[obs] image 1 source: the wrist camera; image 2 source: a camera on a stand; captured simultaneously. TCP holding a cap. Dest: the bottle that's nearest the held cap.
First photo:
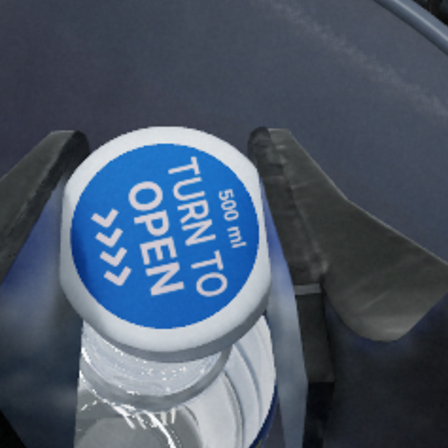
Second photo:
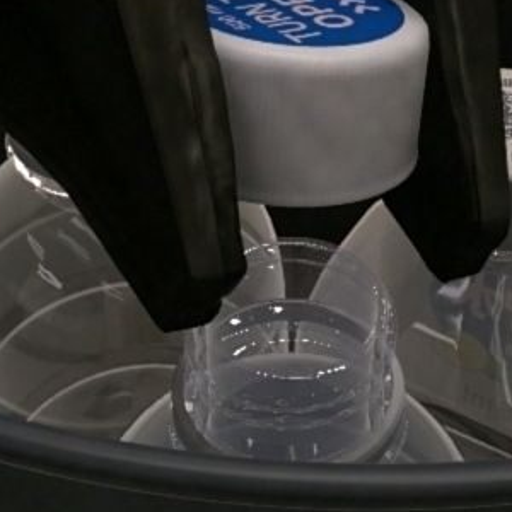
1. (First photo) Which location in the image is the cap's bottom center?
(172, 256)
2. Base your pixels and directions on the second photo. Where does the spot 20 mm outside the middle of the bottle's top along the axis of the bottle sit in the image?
(294, 182)
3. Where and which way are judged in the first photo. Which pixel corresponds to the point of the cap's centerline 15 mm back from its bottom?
(165, 236)
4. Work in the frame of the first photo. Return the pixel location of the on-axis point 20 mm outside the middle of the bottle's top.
(165, 252)
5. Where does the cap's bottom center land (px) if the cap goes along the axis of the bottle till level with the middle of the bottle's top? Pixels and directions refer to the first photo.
(160, 307)
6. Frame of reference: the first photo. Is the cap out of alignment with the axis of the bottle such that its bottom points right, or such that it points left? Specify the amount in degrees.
right, 5.9°
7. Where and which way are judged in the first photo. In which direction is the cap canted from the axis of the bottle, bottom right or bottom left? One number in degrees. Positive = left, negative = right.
-5.9
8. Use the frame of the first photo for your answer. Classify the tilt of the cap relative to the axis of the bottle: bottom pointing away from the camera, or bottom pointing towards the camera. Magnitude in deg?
away, 12.6°
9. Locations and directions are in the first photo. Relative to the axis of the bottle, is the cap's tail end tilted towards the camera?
yes
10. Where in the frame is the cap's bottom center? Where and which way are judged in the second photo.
(282, 142)
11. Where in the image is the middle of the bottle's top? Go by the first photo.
(156, 294)
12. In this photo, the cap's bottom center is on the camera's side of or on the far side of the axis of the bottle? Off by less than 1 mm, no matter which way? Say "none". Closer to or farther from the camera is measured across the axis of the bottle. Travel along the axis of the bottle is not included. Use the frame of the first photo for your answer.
camera's side
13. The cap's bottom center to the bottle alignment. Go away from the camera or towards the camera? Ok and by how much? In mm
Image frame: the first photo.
away, 2.1 mm
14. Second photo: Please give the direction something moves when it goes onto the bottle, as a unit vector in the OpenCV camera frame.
[-0.06, 0.77, 0.63]
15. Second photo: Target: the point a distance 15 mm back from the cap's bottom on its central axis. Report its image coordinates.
(292, 19)
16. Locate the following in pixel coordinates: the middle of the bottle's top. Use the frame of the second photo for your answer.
(291, 302)
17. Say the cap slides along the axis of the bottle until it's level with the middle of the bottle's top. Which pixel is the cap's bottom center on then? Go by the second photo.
(280, 291)
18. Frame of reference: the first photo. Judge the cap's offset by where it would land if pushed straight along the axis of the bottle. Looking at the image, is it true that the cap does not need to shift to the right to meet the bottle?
Yes
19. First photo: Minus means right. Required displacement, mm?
1.1 mm
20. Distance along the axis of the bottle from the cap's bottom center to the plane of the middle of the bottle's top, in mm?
24.3 mm
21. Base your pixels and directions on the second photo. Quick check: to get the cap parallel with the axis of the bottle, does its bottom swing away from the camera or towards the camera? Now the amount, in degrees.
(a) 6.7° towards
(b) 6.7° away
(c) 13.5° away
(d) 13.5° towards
c
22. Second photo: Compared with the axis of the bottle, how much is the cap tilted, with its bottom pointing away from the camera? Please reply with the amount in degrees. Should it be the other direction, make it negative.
-13.5
